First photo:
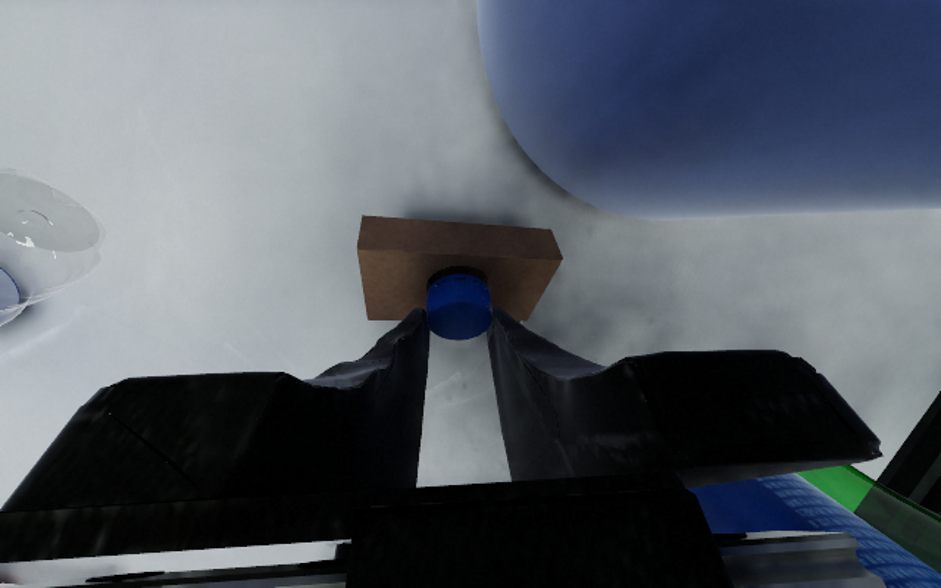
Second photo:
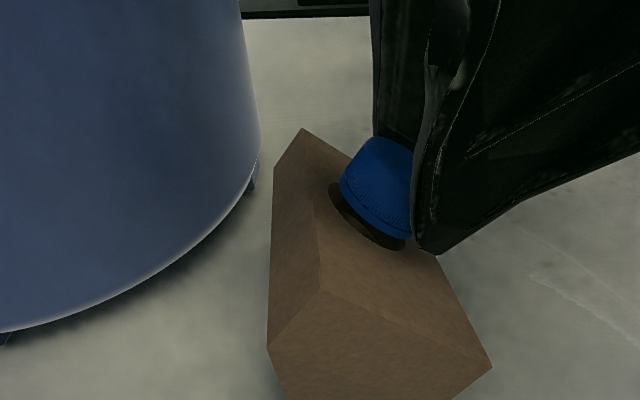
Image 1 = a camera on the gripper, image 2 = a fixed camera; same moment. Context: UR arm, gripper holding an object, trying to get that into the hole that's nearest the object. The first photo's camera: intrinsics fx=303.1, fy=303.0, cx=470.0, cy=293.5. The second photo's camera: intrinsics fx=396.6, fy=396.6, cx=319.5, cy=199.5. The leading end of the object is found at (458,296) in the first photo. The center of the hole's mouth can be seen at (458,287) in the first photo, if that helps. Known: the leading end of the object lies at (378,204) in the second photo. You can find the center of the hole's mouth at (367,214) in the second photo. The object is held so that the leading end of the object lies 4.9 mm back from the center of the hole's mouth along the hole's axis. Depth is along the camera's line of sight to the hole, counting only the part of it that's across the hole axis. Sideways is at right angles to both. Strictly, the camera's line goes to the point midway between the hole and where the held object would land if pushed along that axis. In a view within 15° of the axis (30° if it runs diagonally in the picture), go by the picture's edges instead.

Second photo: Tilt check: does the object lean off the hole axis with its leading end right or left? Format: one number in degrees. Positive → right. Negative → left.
1
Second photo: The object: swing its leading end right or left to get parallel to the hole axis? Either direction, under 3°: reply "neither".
neither
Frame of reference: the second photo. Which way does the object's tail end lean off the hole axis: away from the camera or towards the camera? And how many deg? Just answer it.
towards, 5°
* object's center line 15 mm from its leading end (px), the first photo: (459,322)
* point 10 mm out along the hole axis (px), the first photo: (459,304)
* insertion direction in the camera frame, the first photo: [-0.11, -0.79, 0.61]
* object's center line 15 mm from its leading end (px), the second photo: (409,166)
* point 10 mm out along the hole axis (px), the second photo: (387,191)
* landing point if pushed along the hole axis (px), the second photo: (368,215)
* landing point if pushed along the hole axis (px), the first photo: (457,288)
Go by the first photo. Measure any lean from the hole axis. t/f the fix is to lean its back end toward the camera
false
